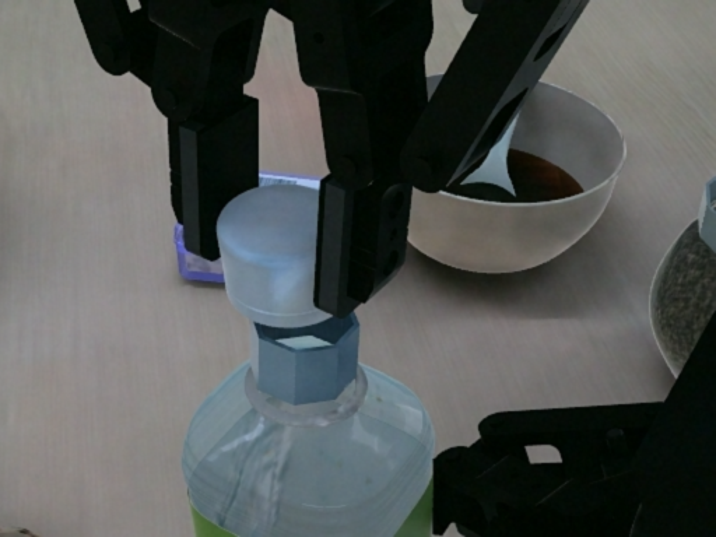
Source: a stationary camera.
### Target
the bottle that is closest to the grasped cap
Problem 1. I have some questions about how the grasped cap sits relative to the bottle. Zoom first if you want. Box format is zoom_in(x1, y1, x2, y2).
zoom_in(170, 170, 440, 440)
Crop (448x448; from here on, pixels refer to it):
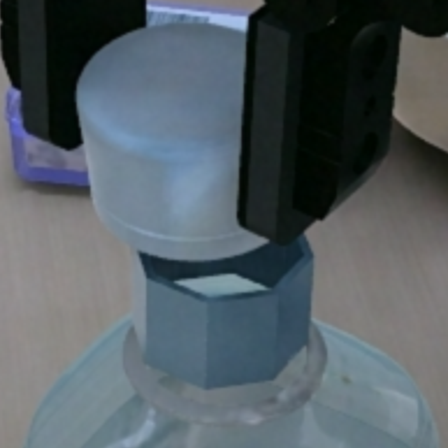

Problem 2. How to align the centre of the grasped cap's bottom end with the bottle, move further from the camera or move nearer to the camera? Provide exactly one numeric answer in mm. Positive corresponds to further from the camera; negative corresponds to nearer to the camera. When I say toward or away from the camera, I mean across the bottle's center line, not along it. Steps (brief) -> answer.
Bottom at (198, 189), bottle at (223, 245)
Gap along the axis ≈ 6.1 mm
Pushed straight on, it lands at (197, 221)
Its miss has a component of 22.6 px further from the camera
Scale that way ≈ 4.09 px/mm
Offset = 22.6 / 4.09 = 5.5 mm
So: -5.5

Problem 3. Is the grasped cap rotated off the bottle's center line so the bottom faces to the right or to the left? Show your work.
Bottom at (198, 189)
20 mm back along its center line: (193, 85)
If it were straight, that would be at (201, 79)
The difference has a component of 7.9 px to the left
At about 6.91 px/mm, that's 7.9 / 6.91 = 1.1 mm
Its tail end leans asin(1.1 / 20) = 3° that way, so its bottom points to the right
So: right

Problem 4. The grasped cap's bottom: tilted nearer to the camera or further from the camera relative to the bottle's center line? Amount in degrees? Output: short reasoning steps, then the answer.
If it were straight, the grasped cap would be seen about 53° from end-on
It's seen about 49° from end-on
Its tail end leans 53 - 49 = 4° nearer to the camera, so its bottom points further from the camera
So: 4 deg further

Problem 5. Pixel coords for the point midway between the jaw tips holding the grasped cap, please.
(190, 128)

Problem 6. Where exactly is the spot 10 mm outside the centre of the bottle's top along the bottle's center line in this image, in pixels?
(225, 192)

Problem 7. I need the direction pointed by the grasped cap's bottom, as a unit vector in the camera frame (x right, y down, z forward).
[0.00, 0.76, 0.65]
